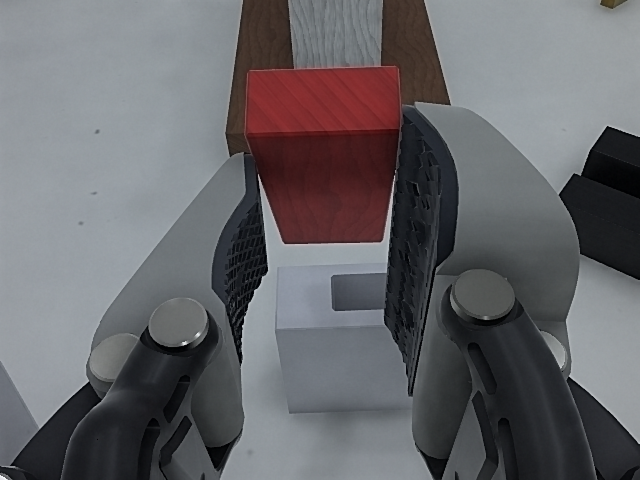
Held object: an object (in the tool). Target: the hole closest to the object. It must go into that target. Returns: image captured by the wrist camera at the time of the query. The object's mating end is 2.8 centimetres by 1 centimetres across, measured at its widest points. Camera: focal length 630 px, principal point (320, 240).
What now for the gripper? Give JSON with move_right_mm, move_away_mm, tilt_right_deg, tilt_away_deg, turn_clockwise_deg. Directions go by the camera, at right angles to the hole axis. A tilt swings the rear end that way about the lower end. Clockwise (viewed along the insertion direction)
{"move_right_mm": 14.8, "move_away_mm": 2.8, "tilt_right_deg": -1, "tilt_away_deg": 21, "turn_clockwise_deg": -2}
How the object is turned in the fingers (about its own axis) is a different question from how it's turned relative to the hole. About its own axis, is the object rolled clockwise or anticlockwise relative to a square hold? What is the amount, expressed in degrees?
0°
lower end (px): (332, 235)
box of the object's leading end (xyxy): [282, 225, 383, 245]
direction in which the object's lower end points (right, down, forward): [0.05, 0.35, 0.93]
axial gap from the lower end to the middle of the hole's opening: 2.89 cm
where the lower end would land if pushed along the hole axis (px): (335, 297)
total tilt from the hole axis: 21°
